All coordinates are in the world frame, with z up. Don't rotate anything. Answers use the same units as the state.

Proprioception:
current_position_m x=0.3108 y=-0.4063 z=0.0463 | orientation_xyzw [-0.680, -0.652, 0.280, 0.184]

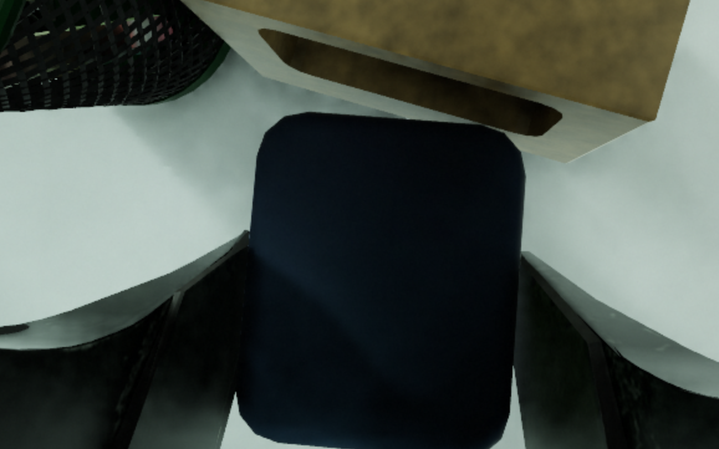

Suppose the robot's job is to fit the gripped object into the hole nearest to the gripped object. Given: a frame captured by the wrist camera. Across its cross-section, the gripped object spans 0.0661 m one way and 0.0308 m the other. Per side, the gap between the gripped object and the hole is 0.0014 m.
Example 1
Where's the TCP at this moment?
x=0.3108 y=-0.4063 z=0.0463
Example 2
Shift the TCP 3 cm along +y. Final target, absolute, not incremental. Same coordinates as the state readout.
x=0.3108 y=-0.3763 z=0.0463
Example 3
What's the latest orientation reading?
[-0.680, -0.652, 0.280, 0.184]
